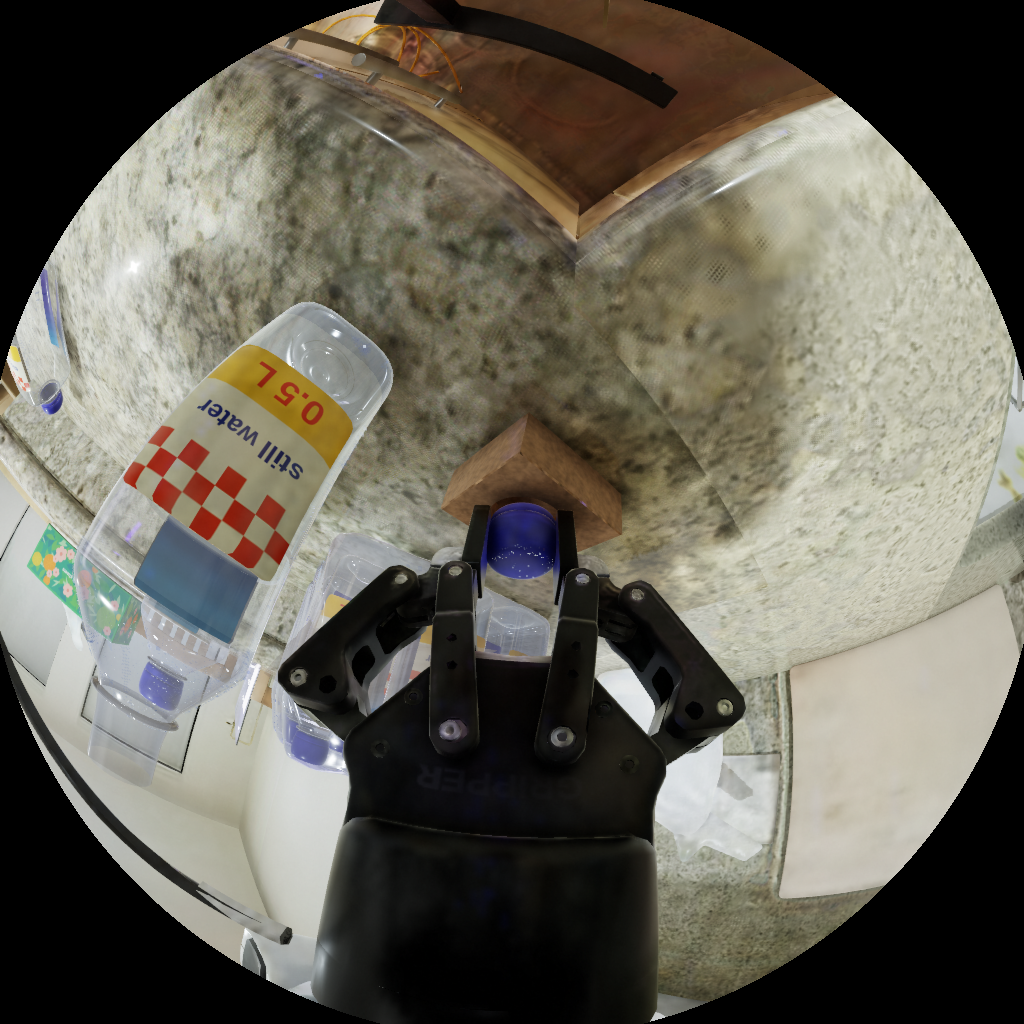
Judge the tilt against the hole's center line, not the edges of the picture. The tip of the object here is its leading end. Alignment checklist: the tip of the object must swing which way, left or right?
right
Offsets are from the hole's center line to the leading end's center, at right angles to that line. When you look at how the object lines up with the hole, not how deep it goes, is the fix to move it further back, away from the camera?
Yes
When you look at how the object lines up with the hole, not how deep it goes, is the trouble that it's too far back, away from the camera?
No
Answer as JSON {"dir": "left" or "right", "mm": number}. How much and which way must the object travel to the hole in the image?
{"dir": "right", "mm": 1}
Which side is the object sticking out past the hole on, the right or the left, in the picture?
left
